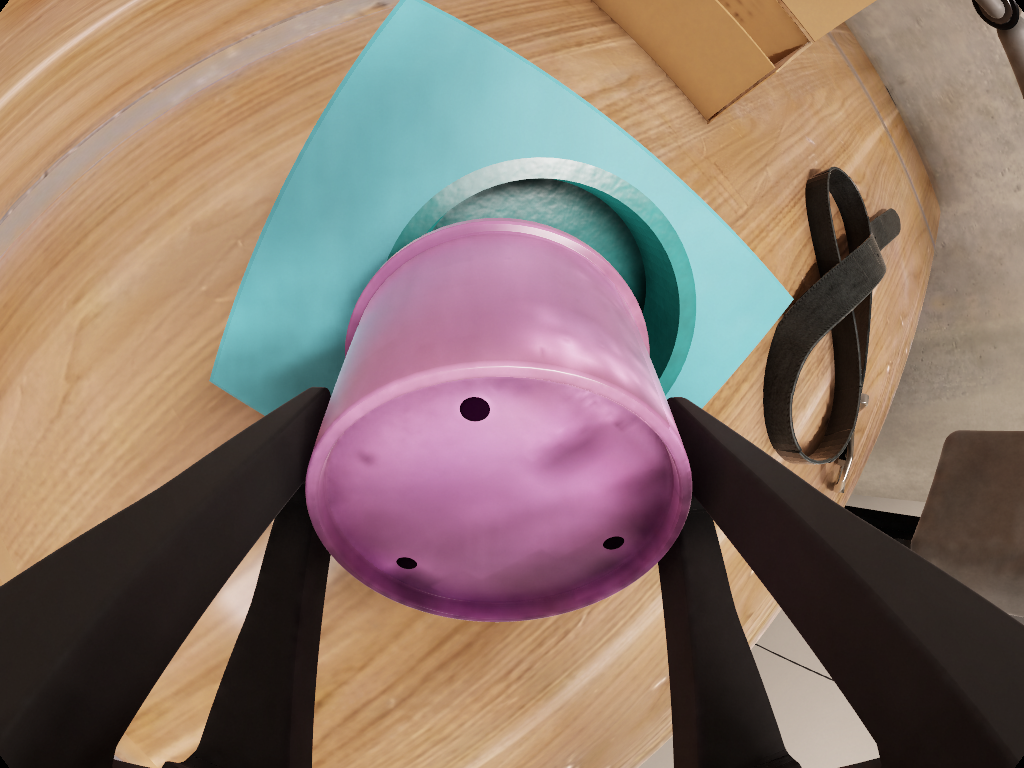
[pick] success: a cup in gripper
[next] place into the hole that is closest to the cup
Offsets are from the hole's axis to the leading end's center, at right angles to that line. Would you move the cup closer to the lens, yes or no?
Yes

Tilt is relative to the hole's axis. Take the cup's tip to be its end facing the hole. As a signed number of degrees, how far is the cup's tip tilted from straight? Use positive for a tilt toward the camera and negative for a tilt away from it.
+5°

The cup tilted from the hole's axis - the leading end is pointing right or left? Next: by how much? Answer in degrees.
Right, 2 deg

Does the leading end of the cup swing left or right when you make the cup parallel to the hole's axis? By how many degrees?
Left, 2 deg

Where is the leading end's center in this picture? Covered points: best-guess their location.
(497, 369)

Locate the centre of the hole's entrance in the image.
(542, 327)

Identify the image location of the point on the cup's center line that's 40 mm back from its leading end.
(499, 531)

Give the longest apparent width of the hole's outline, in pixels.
285 px

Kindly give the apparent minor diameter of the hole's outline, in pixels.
267 px

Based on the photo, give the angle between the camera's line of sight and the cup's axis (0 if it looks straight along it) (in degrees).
30 deg

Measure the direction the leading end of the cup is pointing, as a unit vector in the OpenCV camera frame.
[-0.03, -0.53, 0.84]

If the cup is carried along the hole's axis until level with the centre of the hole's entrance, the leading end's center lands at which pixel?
(496, 345)

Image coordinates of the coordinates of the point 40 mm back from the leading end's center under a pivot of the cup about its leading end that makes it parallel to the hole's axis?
(503, 513)

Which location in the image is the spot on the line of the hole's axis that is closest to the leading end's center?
(549, 349)

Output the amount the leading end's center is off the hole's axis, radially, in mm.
11 mm
